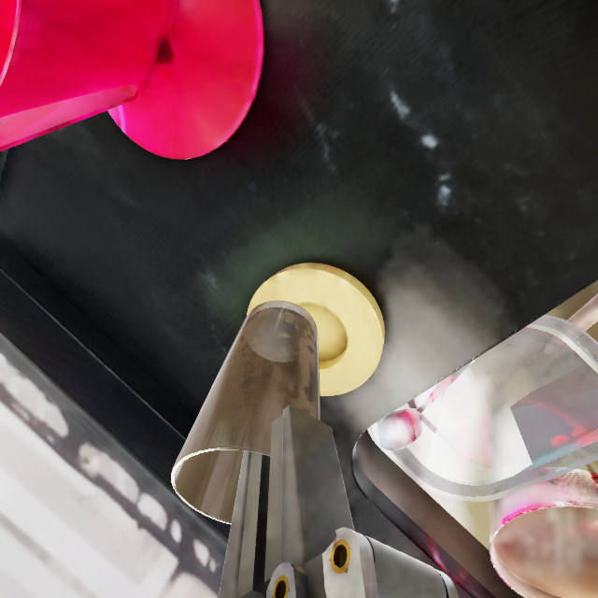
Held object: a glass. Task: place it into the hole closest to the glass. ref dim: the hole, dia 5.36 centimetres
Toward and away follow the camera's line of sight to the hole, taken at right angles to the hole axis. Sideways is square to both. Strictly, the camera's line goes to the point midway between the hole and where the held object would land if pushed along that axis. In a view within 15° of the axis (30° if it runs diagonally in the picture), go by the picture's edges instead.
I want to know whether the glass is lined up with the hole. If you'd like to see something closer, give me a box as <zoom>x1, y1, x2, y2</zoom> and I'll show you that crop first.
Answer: <zoom>180, 210, 460, 490</zoom>
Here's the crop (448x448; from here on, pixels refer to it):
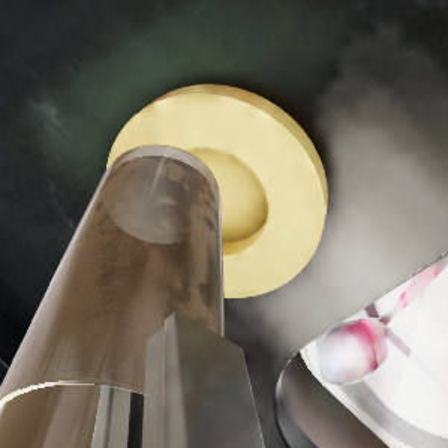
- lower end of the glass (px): (161, 191)
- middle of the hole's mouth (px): (208, 203)
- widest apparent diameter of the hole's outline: 122 px
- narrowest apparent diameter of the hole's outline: 103 px
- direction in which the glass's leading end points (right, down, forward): [0.09, -0.55, 0.83]
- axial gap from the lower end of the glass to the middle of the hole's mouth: 0.86 cm
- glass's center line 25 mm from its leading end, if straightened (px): (138, 219)
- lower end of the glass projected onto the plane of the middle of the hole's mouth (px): (168, 183)
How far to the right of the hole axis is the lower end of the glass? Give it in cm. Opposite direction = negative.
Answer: -1.95
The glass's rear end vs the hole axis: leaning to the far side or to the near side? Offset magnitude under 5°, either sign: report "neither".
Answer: neither
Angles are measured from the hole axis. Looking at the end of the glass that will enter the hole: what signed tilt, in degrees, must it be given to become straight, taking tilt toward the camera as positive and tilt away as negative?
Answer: -3.2°
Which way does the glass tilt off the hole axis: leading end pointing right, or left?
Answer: left
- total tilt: 17.2°
